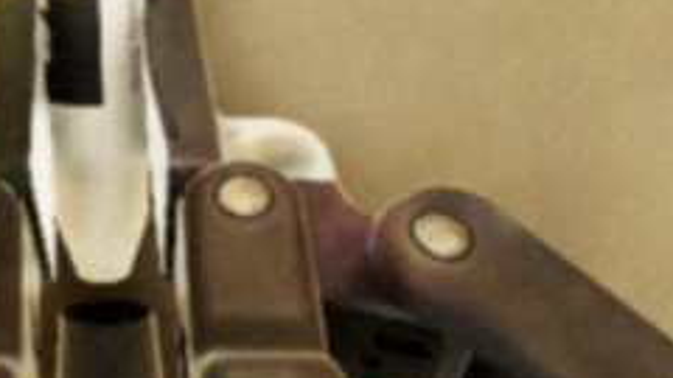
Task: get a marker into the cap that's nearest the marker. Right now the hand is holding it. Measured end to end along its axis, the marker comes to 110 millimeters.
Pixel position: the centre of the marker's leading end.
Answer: (103, 271)
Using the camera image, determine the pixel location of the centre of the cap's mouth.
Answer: (106, 313)
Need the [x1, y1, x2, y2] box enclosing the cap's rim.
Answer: [61, 302, 151, 326]
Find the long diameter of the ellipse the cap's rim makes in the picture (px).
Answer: 90 px
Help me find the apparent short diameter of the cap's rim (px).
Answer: 24 px
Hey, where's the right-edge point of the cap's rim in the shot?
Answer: (152, 312)
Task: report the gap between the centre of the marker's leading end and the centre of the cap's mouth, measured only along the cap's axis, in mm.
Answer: 7.6 mm
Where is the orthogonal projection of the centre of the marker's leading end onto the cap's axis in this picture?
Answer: (104, 266)
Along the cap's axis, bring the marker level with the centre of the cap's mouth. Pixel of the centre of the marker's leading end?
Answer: (105, 320)
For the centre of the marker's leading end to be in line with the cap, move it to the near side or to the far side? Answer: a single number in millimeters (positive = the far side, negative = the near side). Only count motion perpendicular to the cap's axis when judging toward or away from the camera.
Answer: 3.6
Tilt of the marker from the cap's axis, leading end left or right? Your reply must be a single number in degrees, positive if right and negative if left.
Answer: 0
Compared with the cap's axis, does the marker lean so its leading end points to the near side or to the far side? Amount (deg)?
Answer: far side, 12°
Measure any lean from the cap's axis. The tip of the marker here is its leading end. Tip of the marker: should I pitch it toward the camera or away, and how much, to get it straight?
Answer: Toward, 12°
